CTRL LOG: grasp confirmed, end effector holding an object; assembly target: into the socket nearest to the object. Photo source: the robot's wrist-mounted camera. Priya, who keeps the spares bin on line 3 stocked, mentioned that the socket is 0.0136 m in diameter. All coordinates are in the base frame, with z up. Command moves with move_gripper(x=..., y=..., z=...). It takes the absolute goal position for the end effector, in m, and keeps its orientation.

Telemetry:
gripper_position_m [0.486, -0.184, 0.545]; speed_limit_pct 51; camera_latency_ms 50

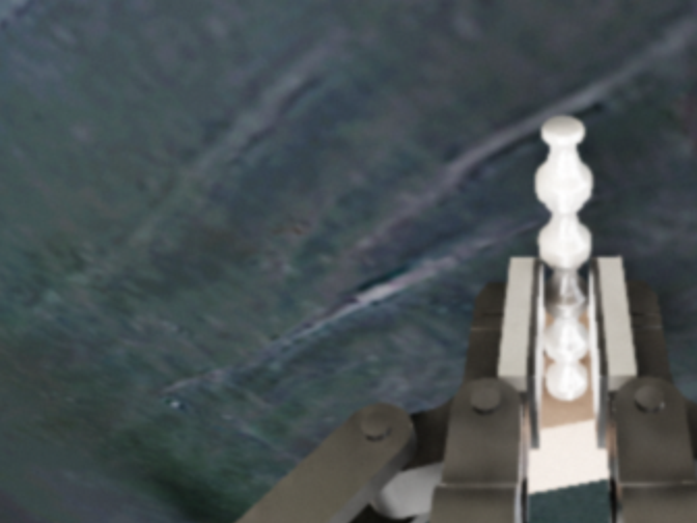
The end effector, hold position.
move_gripper(x=0.486, y=-0.184, z=0.545)
